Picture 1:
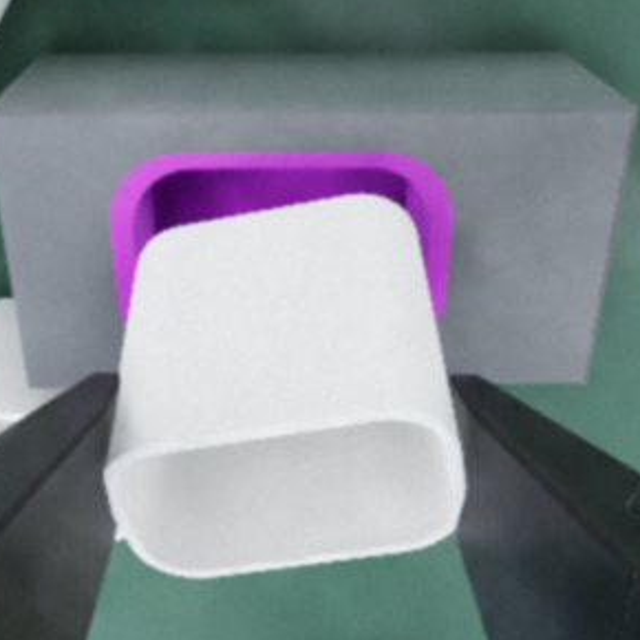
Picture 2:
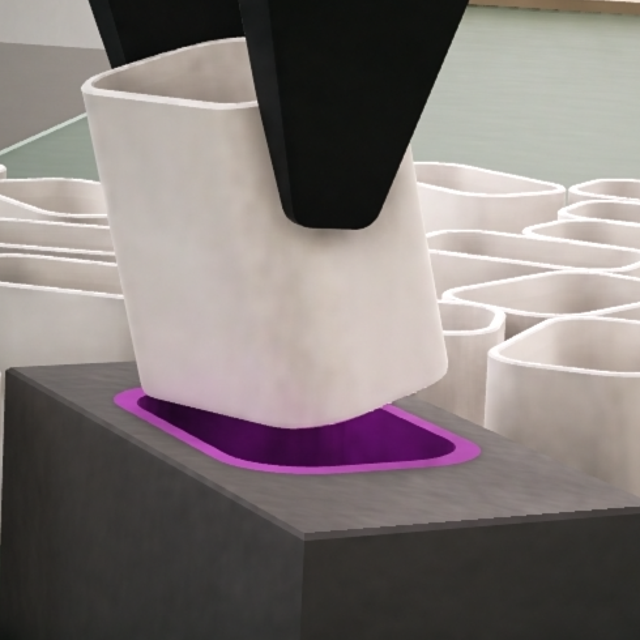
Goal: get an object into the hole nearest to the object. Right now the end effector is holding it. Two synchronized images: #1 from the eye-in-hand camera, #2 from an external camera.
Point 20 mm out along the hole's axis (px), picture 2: (299, 272)
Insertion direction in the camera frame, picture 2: [-0.05, 0.98, 0.17]
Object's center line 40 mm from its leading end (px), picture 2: (238, 84)
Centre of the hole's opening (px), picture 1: (281, 262)
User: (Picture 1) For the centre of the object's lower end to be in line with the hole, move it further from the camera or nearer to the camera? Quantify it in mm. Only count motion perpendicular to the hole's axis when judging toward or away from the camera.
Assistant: Nearer, 0.2 mm
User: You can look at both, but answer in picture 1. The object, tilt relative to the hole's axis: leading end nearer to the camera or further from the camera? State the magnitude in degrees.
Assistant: Nearer, 14°
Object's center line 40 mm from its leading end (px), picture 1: (286, 490)
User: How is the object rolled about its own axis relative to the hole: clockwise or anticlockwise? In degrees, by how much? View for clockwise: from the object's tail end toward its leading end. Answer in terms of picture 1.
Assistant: Anticlockwise, 12°
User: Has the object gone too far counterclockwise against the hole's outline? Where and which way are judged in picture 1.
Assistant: Yes
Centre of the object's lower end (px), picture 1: (282, 279)
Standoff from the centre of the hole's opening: 5.7 mm
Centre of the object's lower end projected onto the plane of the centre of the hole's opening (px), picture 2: (291, 423)
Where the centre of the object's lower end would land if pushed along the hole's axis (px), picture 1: (281, 264)
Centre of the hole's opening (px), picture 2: (293, 423)
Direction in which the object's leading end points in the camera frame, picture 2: [0.16, 0.95, 0.28]
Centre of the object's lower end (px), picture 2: (293, 381)
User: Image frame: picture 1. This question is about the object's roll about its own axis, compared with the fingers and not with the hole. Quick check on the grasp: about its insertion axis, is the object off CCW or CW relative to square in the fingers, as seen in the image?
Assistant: CCW
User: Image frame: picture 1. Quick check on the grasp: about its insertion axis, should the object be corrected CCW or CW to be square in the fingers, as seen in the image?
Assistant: CW
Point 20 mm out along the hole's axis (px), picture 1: (283, 322)
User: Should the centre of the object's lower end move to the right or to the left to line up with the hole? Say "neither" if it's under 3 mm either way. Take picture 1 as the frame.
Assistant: neither
